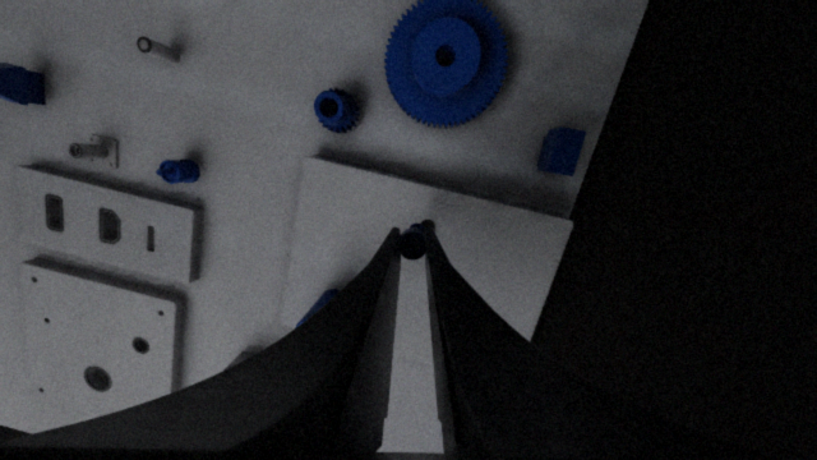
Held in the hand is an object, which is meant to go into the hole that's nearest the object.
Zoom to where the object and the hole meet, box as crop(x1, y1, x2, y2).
crop(340, 170, 470, 300)
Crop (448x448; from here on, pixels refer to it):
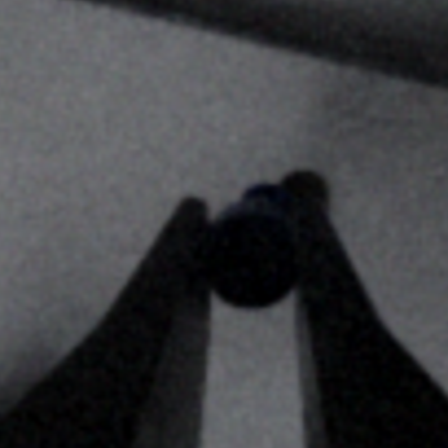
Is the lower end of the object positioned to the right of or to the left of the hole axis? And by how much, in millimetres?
5 mm left
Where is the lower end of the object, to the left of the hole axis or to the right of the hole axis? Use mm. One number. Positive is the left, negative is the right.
5
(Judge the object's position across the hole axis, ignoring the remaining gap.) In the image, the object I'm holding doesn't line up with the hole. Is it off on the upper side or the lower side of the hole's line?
upper
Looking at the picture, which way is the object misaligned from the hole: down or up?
Up
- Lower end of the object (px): [265, 208]
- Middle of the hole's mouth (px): [302, 198]
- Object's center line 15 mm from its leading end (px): [258, 234]
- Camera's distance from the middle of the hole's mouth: 17.2 cm
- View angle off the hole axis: 12°
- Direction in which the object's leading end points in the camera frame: [0.09, -0.23, 0.97]
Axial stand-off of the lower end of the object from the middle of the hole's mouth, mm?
Unclear when looking along the axis: probably 11 to 29 mm. A look from the side would help.
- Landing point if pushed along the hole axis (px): [270, 188]
